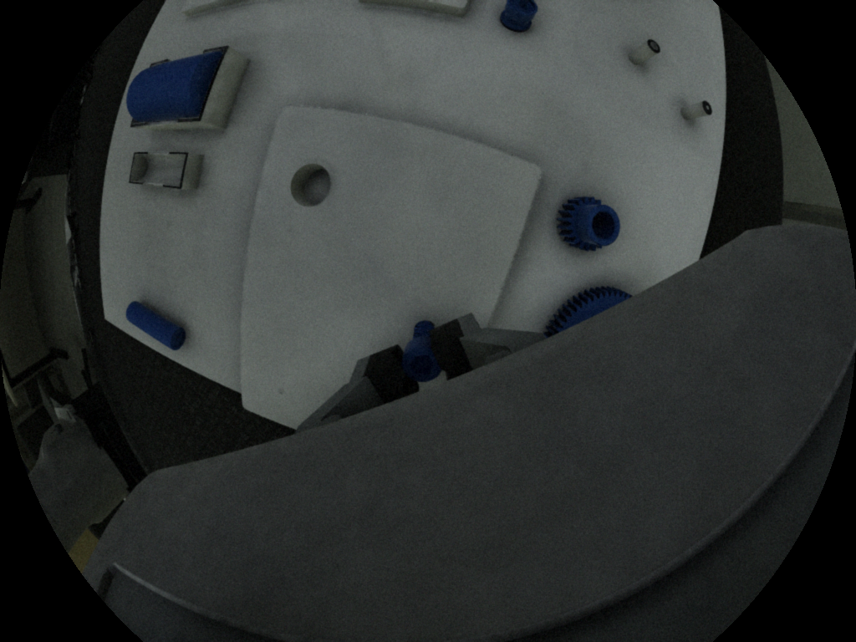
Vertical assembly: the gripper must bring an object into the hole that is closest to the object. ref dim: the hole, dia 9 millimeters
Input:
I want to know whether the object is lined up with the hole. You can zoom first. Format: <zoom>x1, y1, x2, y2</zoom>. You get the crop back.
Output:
<zoom>380, 290, 480, 390</zoom>
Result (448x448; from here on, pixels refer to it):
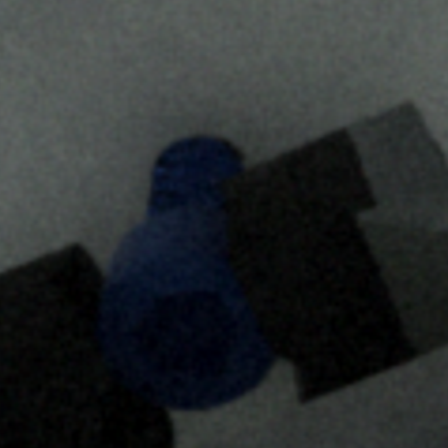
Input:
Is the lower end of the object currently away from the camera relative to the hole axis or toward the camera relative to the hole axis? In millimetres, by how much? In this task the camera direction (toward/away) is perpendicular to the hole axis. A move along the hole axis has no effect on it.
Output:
toward, 0.9 mm
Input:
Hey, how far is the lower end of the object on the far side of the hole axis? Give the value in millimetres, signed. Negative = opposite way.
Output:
-0.9
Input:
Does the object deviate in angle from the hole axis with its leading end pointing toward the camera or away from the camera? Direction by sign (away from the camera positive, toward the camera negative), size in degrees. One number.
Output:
-1
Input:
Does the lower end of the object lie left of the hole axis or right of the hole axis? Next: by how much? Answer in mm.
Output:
left, 0.3 mm
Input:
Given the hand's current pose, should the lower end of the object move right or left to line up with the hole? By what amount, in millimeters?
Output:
right, 0.3 mm
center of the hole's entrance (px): (202, 185)
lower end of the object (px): (199, 176)
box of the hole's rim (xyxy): [152, 136, 253, 231]
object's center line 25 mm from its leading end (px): (189, 314)
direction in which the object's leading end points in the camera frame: [0.02, -0.36, 0.93]
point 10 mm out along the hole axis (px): (198, 231)
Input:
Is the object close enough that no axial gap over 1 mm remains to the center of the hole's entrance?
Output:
yes
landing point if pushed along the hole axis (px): (199, 175)
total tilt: 1 degree
